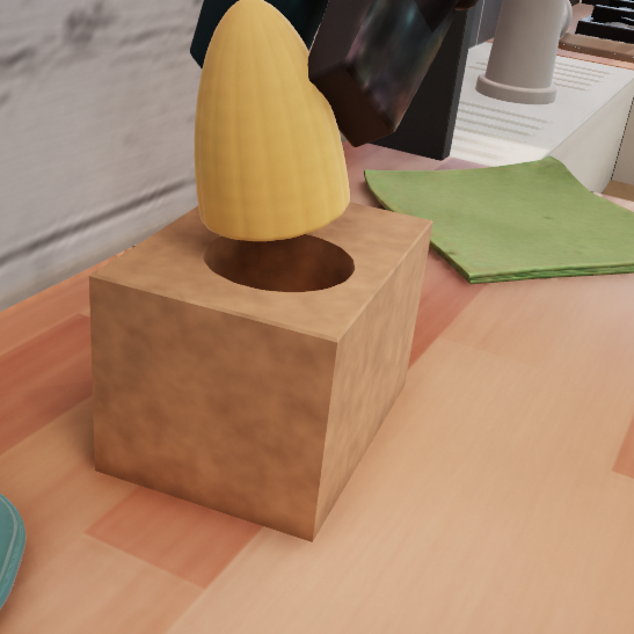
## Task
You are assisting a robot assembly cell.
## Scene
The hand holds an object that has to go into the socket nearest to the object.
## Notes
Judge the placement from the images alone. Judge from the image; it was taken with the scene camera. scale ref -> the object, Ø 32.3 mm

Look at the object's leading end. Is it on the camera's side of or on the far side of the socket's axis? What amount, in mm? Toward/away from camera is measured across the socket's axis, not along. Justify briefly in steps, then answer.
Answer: Bottom at [275, 205], socket at [279, 258]
Gap along the axis ≈ 10.9 mm
Pushed straight in, it lands at [271, 252]
Its miss has a component of 5.8 px away from the camera
Scale that way ≈ 1.81 px/mm
Offset = 5.8 / 1.81 = 3.2 mm
Answer: 3.2 mm to the far side
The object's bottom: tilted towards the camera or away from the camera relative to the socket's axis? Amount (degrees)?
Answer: 7° away
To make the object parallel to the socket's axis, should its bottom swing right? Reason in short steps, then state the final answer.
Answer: Bottom at [275, 205]
30 mm back along its center line: [255, 67]
If it were straight, that would be at [286, 62]
The difference has a component of 30.2 px left
At about 5.09 px/mm, that's 30.2 / 5.09 = 5.9 mm
Its tail end leans asin(5.9 / 30) = 11° that way, so its bottom points right
Answer: no
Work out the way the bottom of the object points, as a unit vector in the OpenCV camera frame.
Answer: [0.10, 0.79, 0.61]
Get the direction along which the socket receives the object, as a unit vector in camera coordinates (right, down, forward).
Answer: [-0.10, 0.86, 0.50]
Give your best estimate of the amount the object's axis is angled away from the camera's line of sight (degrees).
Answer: 63
